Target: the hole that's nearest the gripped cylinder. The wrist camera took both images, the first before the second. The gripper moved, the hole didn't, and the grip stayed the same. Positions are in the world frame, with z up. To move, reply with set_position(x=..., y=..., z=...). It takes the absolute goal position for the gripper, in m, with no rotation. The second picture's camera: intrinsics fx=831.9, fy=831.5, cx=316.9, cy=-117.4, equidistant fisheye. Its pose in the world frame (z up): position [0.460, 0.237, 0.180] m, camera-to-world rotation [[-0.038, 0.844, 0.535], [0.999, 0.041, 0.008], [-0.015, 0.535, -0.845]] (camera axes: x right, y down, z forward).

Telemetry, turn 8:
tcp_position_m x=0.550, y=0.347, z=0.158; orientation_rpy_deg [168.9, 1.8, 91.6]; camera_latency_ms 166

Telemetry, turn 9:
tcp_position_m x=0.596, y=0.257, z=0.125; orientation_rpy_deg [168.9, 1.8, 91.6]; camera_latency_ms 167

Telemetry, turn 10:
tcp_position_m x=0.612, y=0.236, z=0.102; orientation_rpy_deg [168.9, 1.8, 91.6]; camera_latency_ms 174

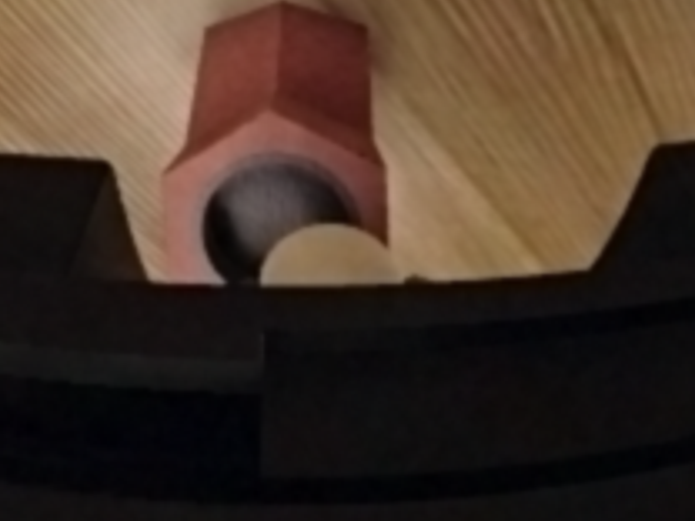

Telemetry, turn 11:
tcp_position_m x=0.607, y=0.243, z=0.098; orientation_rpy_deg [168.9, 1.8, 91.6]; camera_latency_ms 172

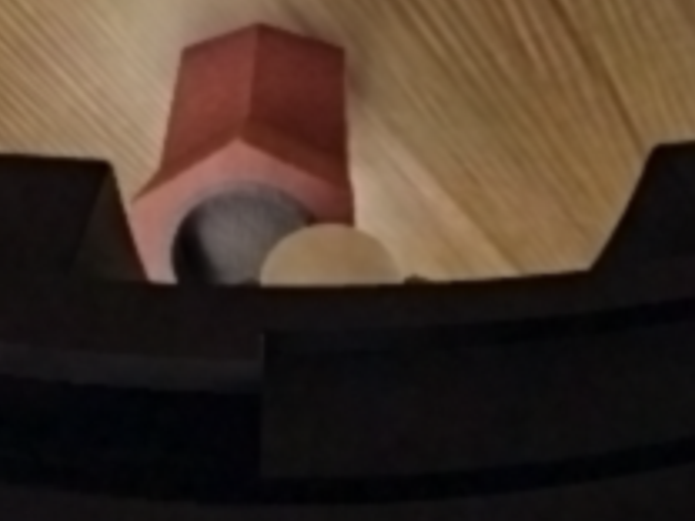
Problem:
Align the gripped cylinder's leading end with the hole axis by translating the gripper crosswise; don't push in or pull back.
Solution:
set_position(x=0.607, y=0.225, z=0.098)
